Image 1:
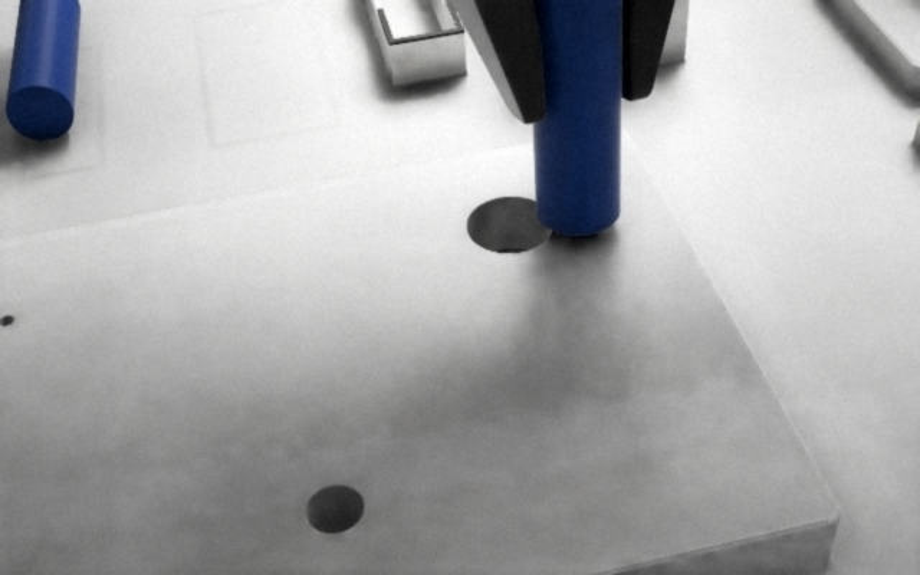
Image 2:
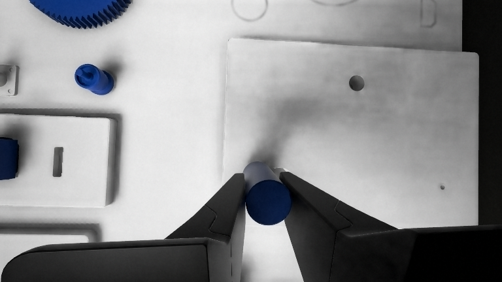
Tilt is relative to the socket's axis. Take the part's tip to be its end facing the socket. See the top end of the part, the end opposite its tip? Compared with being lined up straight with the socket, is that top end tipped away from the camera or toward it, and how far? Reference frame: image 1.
Away from the camera, 4 degrees.

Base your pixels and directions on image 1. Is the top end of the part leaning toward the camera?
No

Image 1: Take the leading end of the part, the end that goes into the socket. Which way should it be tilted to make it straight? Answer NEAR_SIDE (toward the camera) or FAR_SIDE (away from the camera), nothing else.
FAR_SIDE

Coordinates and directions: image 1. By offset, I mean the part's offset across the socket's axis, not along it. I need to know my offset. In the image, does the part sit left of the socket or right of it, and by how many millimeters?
Right of it, 13.2 mm
